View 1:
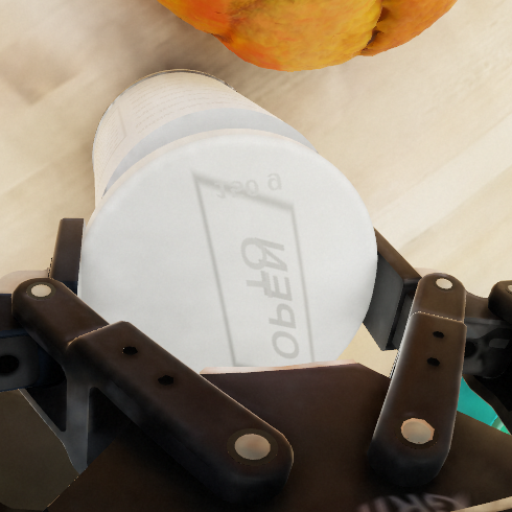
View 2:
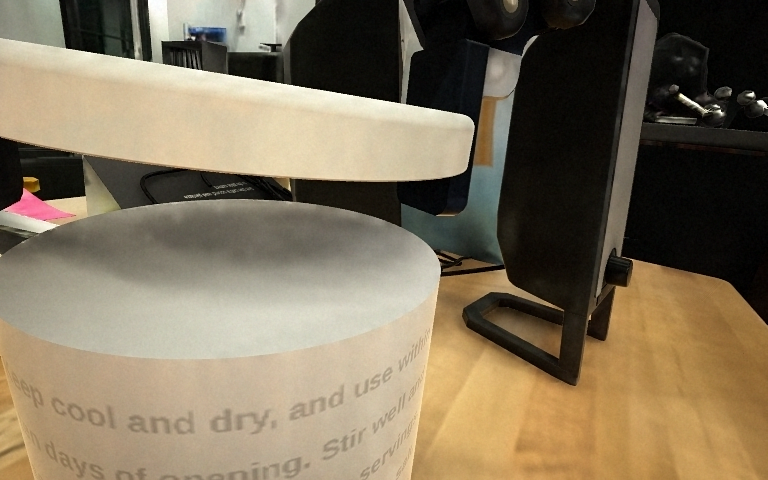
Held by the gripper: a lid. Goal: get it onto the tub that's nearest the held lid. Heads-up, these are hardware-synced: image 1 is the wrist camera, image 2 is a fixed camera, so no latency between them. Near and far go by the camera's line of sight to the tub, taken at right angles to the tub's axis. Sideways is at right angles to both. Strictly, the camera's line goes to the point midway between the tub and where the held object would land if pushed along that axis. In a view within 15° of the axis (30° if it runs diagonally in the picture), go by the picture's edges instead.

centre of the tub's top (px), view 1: [221, 231]
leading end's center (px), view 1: [228, 277]
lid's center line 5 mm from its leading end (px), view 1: [231, 285]
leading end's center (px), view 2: [260, 132]
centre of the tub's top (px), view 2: [253, 242]
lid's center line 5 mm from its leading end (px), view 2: [261, 105]
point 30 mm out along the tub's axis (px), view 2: [251, 76]
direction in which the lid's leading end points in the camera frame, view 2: [-0.15, 0.93, 0.34]
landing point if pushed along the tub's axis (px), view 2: [260, 234]
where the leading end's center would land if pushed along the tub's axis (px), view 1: [213, 245]

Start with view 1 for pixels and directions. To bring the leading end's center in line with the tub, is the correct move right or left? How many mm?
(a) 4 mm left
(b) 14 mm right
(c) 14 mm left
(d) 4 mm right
d

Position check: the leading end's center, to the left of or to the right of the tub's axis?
left

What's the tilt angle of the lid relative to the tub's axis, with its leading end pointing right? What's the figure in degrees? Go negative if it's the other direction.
0

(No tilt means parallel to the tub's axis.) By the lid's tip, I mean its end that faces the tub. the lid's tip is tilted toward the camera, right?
no

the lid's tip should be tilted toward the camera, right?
yes

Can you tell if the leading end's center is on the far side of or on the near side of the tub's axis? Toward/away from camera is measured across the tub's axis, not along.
far side

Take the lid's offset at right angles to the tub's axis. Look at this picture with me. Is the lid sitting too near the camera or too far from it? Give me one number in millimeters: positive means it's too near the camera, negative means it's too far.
-3 mm
